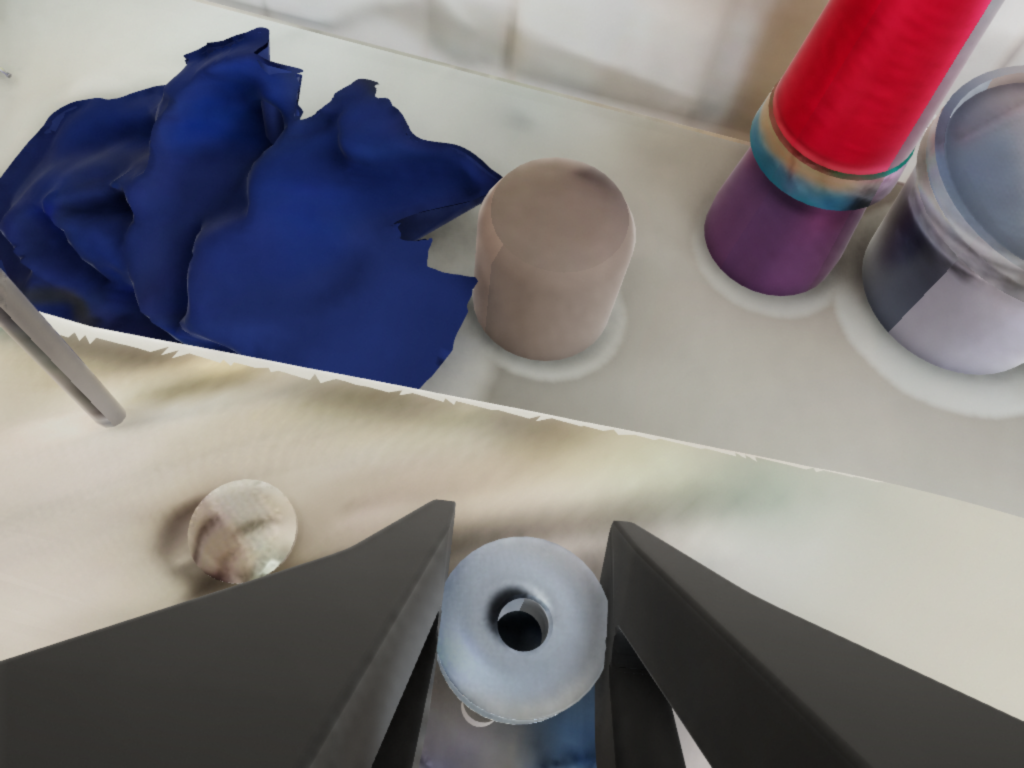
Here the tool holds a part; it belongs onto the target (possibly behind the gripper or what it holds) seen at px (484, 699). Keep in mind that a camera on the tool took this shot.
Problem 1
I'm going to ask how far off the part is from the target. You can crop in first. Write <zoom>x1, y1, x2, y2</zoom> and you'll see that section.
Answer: <zoom>350, 468, 650, 768</zoom>
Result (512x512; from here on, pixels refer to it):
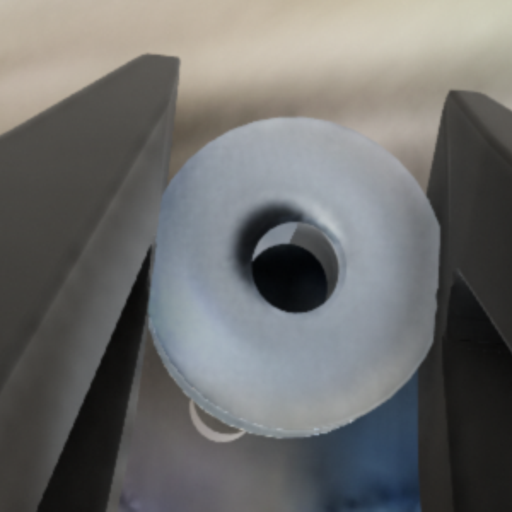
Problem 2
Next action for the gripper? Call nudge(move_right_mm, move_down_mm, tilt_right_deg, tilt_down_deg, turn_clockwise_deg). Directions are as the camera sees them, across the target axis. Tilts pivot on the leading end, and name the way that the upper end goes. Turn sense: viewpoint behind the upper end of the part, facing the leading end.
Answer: nudge(-3.7, 7.0, 0, 0, 0)
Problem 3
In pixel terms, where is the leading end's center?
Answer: (286, 285)
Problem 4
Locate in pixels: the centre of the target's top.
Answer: (229, 395)
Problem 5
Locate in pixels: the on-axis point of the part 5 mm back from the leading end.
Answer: (291, 274)
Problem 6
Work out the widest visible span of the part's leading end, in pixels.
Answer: 293
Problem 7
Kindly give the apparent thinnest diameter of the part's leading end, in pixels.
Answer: 280
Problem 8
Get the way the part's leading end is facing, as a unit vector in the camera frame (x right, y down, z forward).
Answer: [-0.07, 0.42, 0.90]
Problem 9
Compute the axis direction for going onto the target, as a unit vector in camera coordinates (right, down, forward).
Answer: [-0.07, 0.41, 0.91]
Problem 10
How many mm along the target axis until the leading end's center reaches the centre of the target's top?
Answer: Hard to tell when looking along the axis: about 0 to 13 mm. A look from the side would settle it.
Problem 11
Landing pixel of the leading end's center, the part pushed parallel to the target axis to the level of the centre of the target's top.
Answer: (277, 302)
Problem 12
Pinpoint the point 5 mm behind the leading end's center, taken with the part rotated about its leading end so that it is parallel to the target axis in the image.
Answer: (291, 275)
